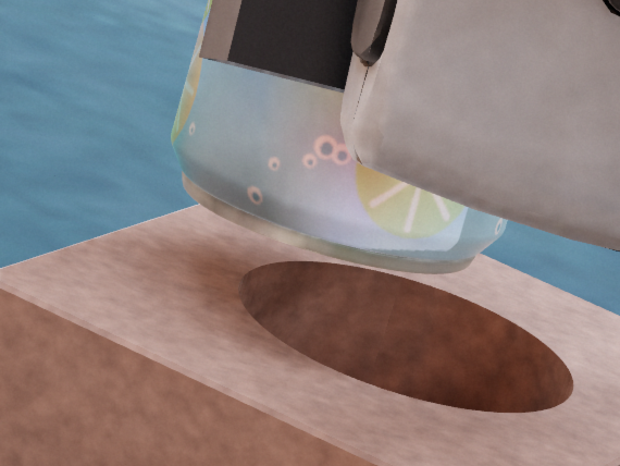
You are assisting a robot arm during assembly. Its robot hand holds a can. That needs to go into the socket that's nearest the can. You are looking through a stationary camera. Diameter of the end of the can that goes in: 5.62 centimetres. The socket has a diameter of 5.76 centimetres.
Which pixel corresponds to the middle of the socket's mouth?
(406, 334)
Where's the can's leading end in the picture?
(326, 224)
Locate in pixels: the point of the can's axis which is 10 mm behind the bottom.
(343, 165)
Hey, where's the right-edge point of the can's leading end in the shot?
(473, 267)
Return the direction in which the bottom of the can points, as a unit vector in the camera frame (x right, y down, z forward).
[-0.28, 0.94, 0.20]
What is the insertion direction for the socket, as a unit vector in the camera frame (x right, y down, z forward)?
[-0.31, 0.91, 0.29]
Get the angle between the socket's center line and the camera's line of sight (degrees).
72
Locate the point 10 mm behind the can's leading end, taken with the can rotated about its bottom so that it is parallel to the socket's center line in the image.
(344, 166)
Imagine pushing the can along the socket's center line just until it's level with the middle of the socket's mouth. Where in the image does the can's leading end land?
(300, 306)
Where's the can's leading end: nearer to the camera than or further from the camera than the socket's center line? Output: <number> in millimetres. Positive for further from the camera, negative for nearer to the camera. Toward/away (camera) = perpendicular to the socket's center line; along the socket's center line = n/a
-2.7
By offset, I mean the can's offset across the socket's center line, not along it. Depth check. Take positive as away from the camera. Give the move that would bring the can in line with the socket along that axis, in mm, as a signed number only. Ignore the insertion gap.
+2.7
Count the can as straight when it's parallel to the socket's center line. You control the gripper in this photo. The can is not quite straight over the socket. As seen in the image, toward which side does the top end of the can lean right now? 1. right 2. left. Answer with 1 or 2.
2
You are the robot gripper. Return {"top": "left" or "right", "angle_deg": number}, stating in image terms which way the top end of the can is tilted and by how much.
{"top": "left", "angle_deg": 2}
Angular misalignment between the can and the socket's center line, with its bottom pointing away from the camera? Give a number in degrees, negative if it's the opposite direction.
-5
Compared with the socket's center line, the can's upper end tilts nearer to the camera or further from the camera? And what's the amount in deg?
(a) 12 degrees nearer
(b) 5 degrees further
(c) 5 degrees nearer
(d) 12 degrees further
b
